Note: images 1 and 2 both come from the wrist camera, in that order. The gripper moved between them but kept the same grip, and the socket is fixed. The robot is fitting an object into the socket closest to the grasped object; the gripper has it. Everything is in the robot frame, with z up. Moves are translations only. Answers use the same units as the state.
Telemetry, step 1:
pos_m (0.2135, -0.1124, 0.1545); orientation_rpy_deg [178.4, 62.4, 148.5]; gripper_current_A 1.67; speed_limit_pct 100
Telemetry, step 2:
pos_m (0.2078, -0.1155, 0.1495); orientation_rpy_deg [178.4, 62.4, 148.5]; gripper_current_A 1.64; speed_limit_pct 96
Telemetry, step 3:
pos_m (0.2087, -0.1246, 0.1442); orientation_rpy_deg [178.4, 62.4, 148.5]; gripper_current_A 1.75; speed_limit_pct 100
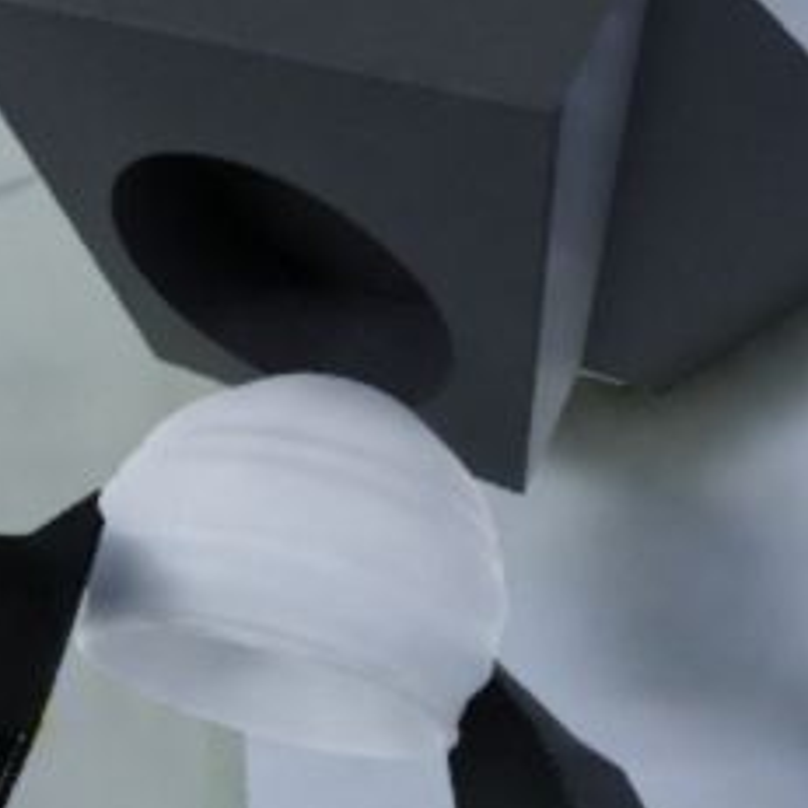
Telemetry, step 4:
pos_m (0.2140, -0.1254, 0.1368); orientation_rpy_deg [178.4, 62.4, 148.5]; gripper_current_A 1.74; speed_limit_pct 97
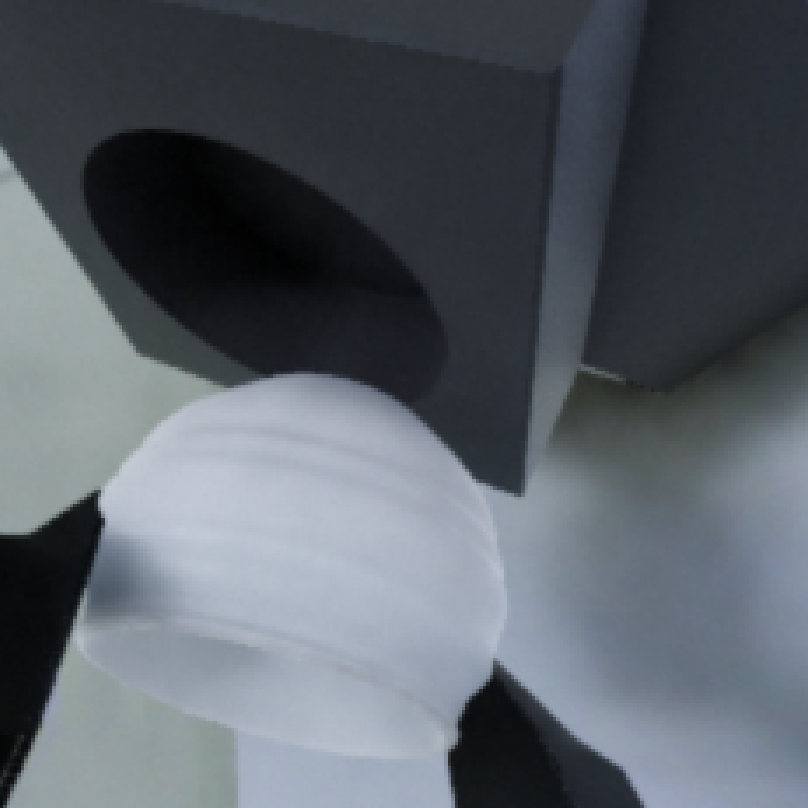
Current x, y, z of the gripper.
(0.2140, -0.1254, 0.1368)
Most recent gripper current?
1.74 A
